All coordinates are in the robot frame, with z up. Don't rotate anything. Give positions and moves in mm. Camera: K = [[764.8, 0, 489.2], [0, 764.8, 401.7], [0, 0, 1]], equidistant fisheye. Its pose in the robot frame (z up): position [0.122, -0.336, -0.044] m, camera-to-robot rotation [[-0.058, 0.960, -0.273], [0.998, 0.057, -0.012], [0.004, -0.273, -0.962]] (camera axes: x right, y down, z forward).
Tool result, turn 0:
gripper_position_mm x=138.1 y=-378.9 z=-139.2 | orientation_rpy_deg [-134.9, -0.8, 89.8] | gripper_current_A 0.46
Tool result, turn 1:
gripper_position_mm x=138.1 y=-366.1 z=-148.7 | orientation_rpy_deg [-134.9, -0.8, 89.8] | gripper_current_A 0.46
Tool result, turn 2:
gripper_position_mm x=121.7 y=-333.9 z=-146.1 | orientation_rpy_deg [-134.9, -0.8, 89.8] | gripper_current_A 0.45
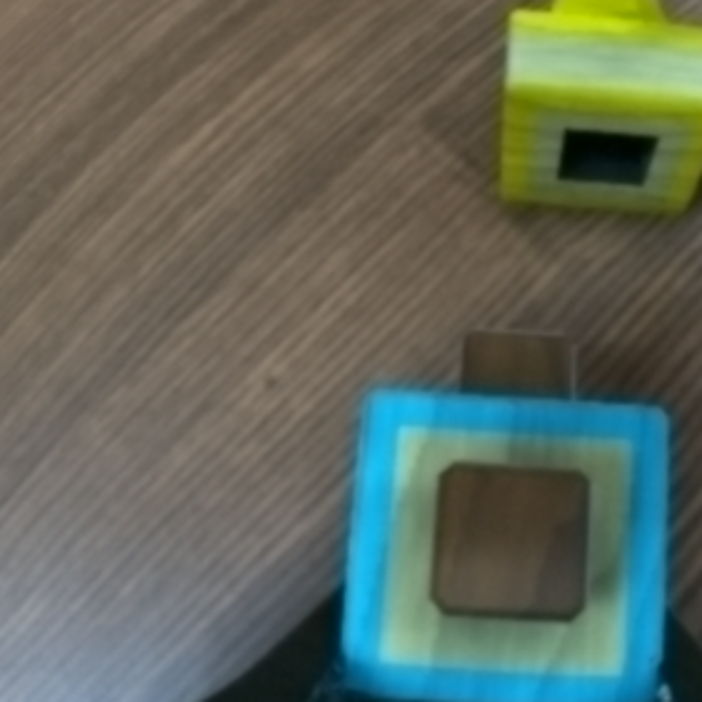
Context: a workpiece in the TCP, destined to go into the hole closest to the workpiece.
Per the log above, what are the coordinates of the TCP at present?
x=121.7 y=-333.9 z=-146.1
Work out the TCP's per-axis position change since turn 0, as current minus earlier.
x=-16.4 y=45.0 z=-6.9
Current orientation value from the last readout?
[-134.9, -0.8, 89.8]
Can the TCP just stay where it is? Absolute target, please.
x=121.7 y=-333.9 z=-146.1
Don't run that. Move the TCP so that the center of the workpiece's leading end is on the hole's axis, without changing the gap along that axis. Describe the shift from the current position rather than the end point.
x=0.0 y=12.2 z=-6.2
